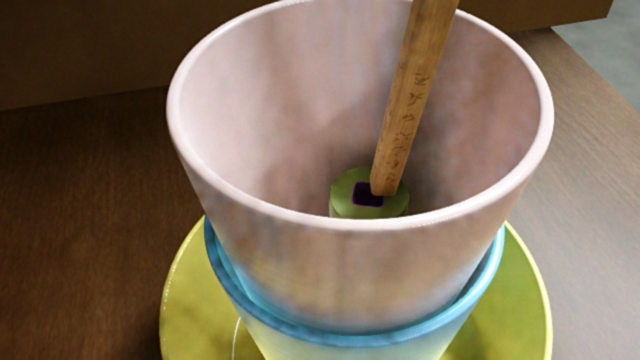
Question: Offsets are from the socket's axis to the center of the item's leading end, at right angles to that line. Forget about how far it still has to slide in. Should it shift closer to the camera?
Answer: Yes
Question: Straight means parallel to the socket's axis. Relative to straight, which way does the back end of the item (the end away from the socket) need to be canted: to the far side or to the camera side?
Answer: Far side
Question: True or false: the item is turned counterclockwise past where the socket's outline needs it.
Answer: True
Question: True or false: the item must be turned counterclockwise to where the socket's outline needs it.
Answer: False
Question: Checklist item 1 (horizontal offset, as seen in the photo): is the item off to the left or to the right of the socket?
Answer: Right
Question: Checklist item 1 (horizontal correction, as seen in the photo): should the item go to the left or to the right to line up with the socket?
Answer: Left
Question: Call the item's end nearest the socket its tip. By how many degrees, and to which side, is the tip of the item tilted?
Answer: 6° to the left
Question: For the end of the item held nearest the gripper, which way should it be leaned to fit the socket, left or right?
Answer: left
